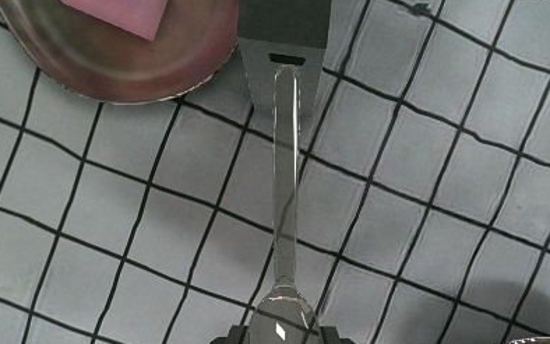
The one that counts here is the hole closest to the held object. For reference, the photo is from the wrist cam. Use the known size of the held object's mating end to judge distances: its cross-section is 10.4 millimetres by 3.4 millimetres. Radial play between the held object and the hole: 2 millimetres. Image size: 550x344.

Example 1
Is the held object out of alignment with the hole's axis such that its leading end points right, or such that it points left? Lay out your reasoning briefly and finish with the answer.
Leading end at (287, 65)
50 mm back along its center line: (285, 198)
If it were straight, that would be at (274, 197)
The difference has a component of 10.6 px right
At about 2.54 px/mm, that's 10.6 / 2.54 = 4.2 mm
Its rear end leans asin(4.2 / 50) = 5° that way, so its leading end points left
So: left
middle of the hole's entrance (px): (286, 59)
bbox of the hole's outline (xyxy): [268, 53, 305, 65]
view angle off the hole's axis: 66°
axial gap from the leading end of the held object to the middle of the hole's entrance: 3.4 mm
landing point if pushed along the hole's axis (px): (288, 56)
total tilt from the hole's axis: 5°
